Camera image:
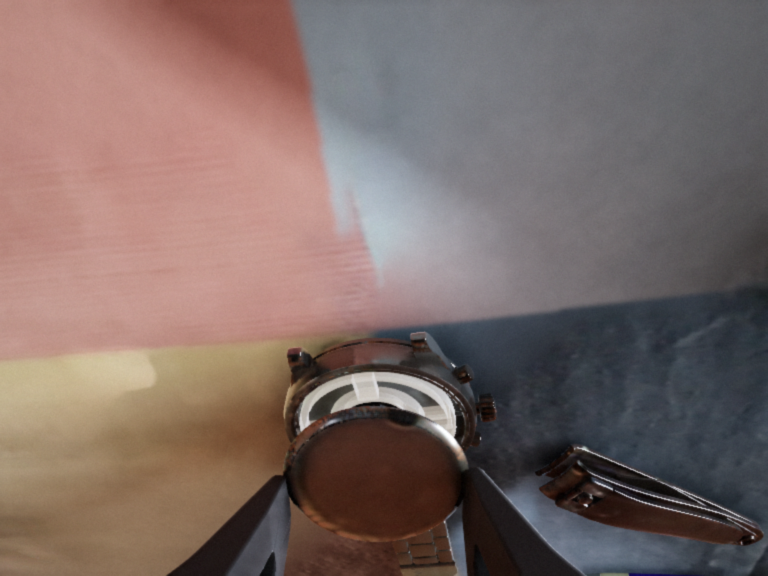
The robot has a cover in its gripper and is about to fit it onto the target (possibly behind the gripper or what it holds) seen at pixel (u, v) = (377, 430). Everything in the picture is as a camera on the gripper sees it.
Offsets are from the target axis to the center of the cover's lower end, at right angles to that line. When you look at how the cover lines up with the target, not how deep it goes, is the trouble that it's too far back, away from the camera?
Yes

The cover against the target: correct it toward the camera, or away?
toward the camera

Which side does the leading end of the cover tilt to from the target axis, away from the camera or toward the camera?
Away

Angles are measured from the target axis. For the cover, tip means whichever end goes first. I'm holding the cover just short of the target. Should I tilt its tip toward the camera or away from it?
Toward the camera.

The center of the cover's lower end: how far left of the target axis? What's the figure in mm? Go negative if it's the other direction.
-0.1

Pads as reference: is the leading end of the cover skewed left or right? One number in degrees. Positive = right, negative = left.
0

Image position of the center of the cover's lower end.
(376, 475)

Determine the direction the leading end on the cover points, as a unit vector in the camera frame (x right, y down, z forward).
[0.02, -0.46, 0.89]

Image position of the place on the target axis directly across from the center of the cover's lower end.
(375, 472)

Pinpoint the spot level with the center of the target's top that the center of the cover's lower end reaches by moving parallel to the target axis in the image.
(377, 433)

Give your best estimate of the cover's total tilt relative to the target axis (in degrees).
11 degrees
